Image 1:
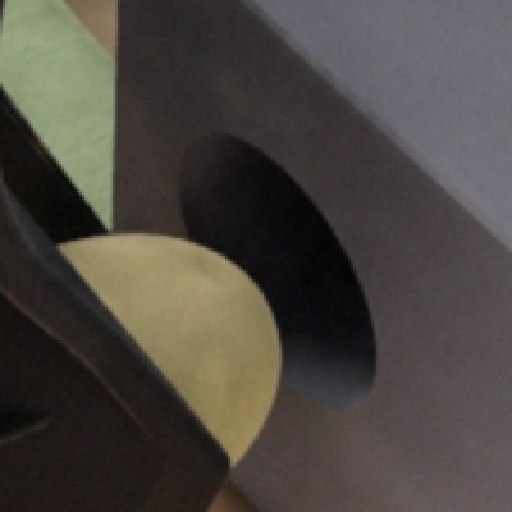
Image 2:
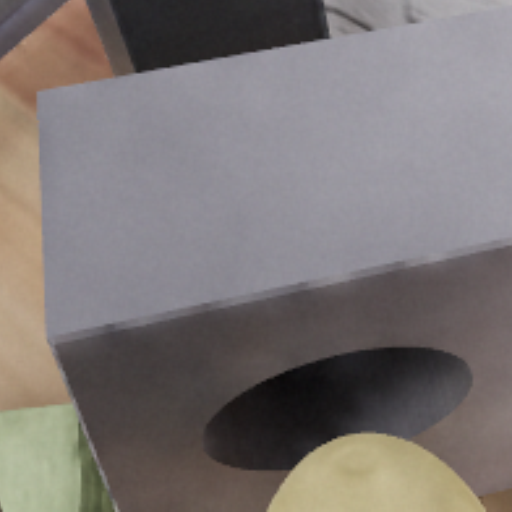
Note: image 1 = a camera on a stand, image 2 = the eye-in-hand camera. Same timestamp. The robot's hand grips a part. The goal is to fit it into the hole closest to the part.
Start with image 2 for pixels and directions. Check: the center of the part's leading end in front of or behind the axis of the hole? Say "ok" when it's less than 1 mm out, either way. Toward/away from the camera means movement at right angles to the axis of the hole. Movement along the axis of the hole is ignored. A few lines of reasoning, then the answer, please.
Image 2: leading end at (346, 443), hole at (340, 412)
Image 1: leading end at (255, 305), hole at (273, 271)
Let g be the gap along the axis, d the offset away from image 2's camera, and s the offset to the right in image 2
s ≈ 0.0 mm
In image 2 it looks 3.8 mm out along the axis: 0.92 g + 0.38 d = 3.8
In image 1 it looks 2.4 mm across the axis (down is positive): 0.61 d + 0.79 s = 2.4
Solving: g = 2.5 mm, d = 3.9 mm
Final answer: behind
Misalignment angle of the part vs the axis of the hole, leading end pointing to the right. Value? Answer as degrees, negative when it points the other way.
-1
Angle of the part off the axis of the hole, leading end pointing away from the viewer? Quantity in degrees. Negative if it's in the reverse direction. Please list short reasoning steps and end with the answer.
If it were straight, the part would be seen about 69° from end-on
It's seen about 66° from end-on
Its rear end leans 69 - 66 = 3° toward the viewer, so its leading end points away from the viewer
Final answer: 3
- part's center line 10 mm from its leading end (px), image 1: (185, 341)
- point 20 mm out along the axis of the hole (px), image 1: (128, 349)
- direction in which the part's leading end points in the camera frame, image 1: [0.77, -0.40, 0.49]
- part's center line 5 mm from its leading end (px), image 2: (354, 481)
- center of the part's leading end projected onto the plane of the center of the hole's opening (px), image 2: (342, 424)
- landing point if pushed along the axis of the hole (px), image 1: (272, 296)
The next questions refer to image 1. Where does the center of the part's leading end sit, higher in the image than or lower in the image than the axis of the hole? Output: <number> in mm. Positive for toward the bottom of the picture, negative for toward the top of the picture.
2.4
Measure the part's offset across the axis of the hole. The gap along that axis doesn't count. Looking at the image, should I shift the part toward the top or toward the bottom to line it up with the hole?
Shift it toward the top of the image.
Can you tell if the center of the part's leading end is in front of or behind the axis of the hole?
behind
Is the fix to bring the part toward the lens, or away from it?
Toward the lens, 3.2 mm.
